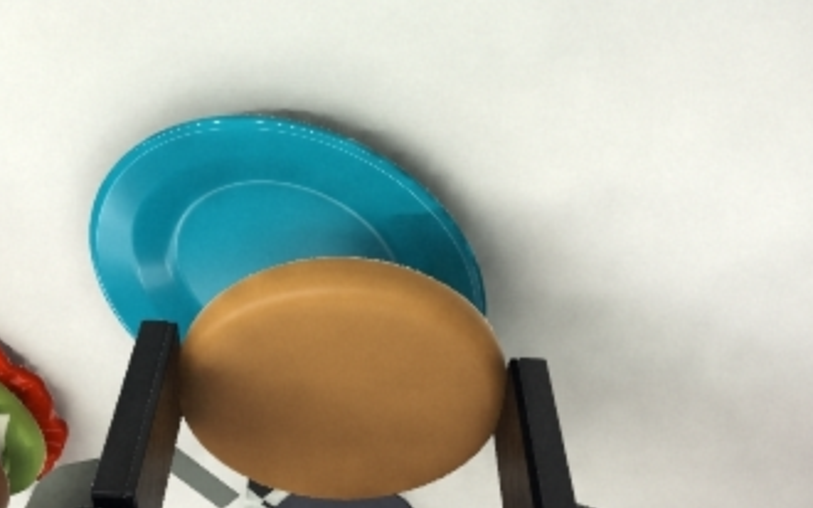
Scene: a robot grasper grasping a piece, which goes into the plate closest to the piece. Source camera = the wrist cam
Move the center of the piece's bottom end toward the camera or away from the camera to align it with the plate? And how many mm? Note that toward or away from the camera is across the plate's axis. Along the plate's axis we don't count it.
16.1 mm away
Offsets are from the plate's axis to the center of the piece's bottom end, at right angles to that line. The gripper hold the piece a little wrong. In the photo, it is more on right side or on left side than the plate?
Right side
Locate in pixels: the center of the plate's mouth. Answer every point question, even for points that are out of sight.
(277, 295)
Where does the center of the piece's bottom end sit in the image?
(341, 369)
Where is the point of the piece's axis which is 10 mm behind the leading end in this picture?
(340, 409)
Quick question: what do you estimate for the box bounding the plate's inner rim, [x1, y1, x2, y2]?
[104, 139, 462, 418]
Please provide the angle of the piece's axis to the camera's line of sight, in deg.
49
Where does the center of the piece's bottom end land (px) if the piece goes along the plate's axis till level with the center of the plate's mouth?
(369, 277)
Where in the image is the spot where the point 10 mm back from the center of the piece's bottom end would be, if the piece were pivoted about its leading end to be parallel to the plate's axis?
(330, 408)
